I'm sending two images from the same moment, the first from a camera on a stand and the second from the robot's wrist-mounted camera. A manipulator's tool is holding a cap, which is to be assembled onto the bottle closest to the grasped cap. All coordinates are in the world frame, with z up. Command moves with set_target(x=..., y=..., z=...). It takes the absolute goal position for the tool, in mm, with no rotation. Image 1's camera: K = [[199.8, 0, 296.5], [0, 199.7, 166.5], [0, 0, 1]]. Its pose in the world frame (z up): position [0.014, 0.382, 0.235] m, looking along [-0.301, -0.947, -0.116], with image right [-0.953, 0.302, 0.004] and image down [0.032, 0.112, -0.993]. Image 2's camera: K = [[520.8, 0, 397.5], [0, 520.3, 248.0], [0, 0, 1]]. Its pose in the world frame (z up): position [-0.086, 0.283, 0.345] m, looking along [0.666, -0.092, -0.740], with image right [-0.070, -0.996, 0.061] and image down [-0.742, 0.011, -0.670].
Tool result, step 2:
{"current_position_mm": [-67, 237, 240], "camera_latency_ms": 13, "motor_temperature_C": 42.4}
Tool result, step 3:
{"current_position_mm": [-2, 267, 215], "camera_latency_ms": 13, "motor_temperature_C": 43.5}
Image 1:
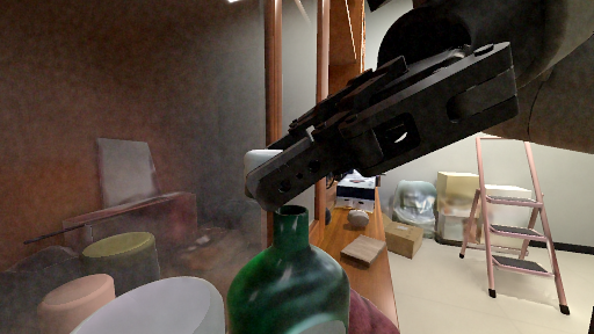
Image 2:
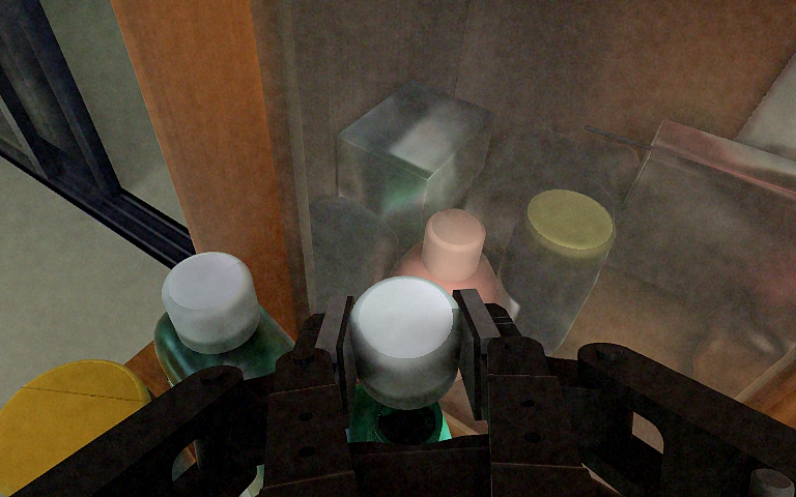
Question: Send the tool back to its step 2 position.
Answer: set_target(x=-67, y=237, z=240)
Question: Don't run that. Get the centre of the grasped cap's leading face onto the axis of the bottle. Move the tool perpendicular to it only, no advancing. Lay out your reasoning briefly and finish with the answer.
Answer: Now at [-2, 267, 215]
Move by [-12, 0, 0]
x: -2 - 12 = -14
y: 267 + 0 = 267
z: 215 + 0 = 215
Answer: set_target(x=-14, y=267, z=215)
